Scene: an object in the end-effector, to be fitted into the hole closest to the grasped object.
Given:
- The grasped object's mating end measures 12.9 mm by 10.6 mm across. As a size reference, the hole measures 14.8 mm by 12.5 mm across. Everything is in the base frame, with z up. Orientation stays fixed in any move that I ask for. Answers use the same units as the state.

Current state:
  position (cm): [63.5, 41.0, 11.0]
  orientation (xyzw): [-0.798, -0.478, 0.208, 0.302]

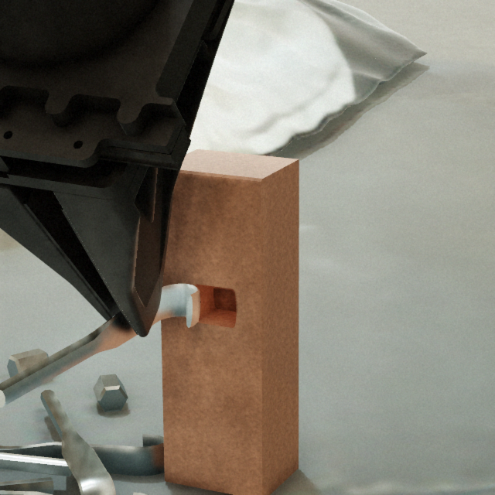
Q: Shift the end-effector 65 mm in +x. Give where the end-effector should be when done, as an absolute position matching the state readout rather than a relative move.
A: [70.0, 41.0, 11.0]
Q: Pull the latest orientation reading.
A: [-0.798, -0.478, 0.208, 0.302]
